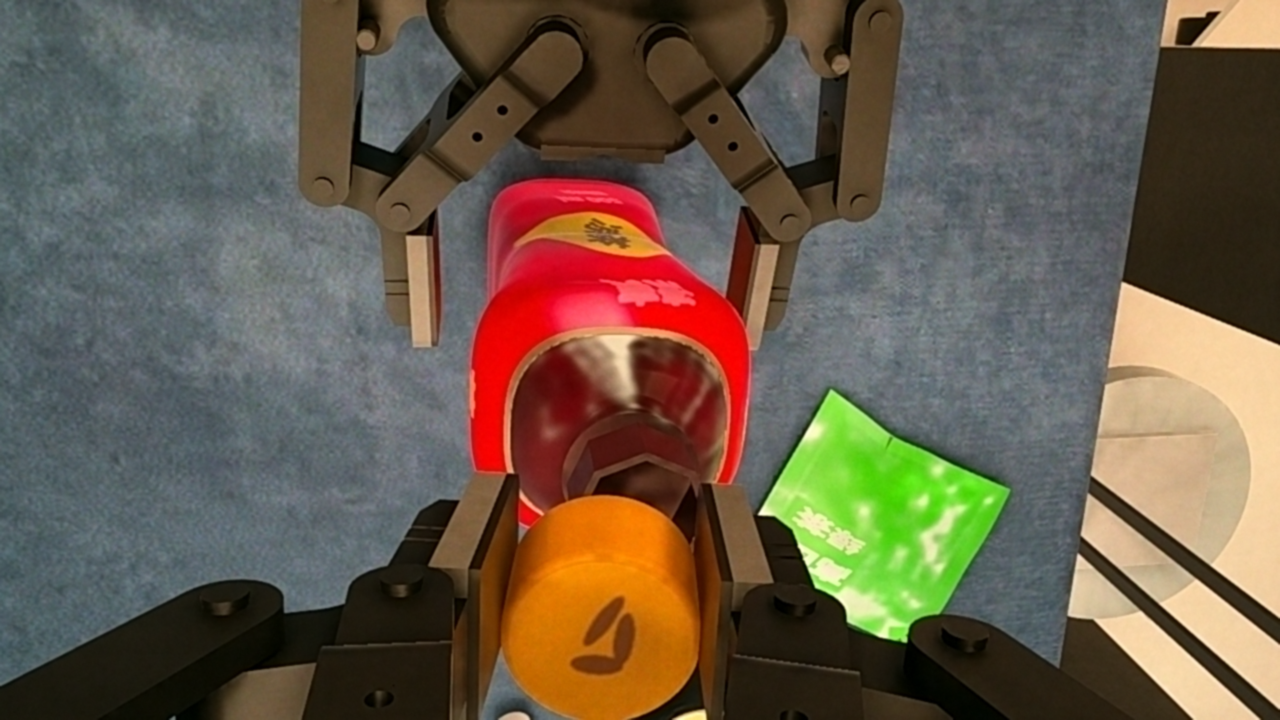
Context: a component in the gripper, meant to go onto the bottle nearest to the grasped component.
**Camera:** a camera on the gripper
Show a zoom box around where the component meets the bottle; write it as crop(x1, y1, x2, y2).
crop(390, 320, 790, 720)
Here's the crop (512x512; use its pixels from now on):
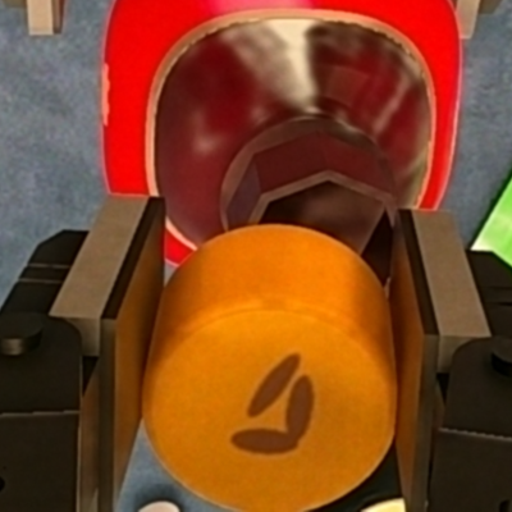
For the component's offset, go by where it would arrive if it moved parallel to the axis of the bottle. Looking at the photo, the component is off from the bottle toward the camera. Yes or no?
No
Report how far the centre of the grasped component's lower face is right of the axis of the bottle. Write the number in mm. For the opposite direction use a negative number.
-8.5
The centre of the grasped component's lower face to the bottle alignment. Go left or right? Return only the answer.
right
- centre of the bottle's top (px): [323, 253]
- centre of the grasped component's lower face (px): [274, 329]
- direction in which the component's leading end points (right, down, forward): [-0.01, -0.34, 0.94]
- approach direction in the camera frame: [-0.12, -0.31, 0.94]
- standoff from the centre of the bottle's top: 12.9 mm
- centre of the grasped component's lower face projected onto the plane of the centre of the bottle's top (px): [265, 280]
